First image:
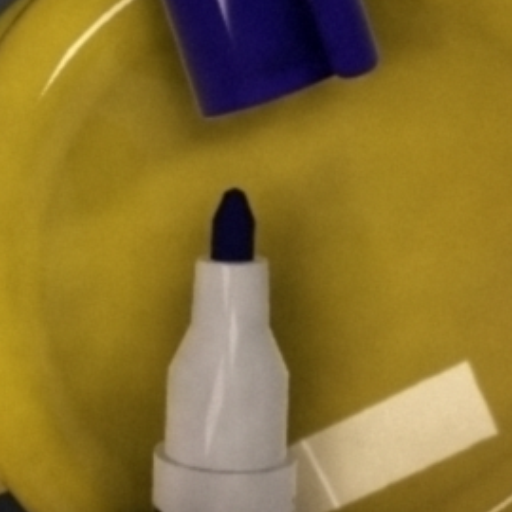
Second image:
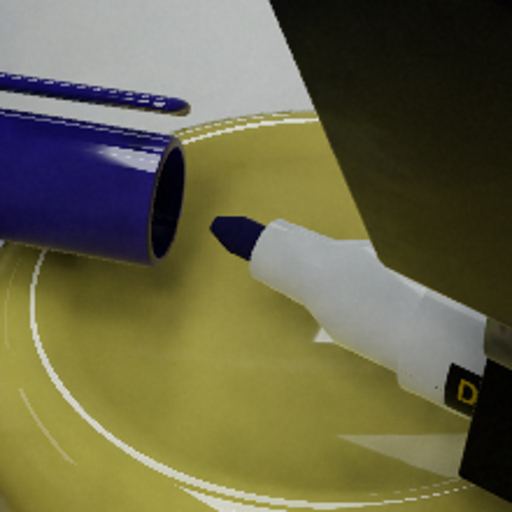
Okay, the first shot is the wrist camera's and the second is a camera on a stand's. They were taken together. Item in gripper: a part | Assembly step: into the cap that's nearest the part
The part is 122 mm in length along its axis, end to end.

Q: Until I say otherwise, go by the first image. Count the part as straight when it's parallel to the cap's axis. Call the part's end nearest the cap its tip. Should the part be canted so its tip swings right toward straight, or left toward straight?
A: Left
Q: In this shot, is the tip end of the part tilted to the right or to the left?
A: It's tilted to the right.
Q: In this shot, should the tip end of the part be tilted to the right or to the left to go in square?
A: It should be tilted to the left.
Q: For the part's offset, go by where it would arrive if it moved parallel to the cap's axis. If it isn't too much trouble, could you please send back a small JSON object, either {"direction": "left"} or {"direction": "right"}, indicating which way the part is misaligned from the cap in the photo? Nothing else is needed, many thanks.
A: {"direction": "left"}
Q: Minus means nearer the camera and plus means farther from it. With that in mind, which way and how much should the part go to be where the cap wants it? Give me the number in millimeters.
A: +5.3 mm
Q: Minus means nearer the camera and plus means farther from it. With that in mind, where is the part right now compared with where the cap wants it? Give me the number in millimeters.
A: -5.3 mm
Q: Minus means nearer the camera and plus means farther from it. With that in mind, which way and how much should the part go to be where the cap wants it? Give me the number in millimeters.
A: +5.3 mm
